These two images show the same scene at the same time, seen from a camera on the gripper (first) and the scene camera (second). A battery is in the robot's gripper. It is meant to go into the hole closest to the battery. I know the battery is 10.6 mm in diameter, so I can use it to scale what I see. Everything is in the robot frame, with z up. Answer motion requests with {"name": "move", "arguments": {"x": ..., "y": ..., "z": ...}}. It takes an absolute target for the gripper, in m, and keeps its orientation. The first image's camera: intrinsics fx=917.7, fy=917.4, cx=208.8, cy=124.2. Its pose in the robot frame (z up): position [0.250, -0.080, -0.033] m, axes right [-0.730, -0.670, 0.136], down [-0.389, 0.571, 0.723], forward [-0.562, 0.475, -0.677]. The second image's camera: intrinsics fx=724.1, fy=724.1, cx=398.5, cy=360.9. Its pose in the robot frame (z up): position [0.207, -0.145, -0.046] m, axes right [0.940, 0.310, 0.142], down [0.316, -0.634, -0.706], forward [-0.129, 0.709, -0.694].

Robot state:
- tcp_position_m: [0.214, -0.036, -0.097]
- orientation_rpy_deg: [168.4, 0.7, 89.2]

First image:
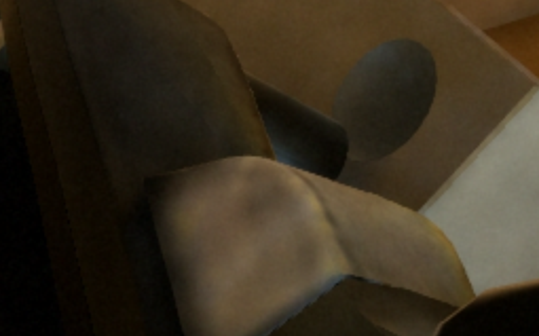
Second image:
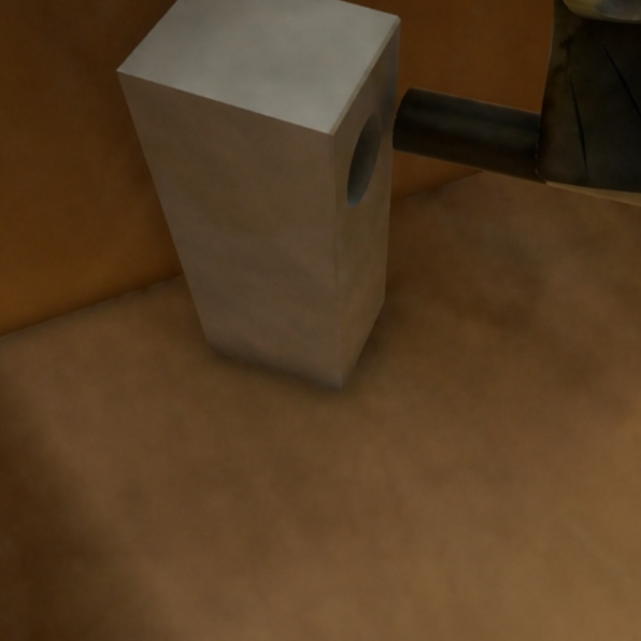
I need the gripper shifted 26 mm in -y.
{"name": "move", "arguments": {"x": 0.214, "y": -0.062, "z": -0.097}}
